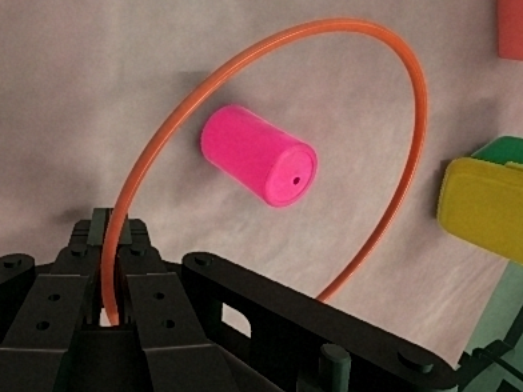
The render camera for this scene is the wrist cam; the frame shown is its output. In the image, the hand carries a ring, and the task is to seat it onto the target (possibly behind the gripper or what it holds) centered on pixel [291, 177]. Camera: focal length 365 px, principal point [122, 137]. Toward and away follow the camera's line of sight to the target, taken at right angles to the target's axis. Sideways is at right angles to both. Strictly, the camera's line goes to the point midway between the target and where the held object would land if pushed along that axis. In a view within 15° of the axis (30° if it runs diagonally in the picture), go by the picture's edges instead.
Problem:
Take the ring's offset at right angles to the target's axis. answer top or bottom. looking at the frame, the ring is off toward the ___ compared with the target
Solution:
bottom
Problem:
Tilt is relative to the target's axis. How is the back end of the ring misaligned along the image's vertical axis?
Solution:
Tilted down
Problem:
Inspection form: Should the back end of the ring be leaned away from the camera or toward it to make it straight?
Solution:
The back end should be leaned 2° toward the camera.
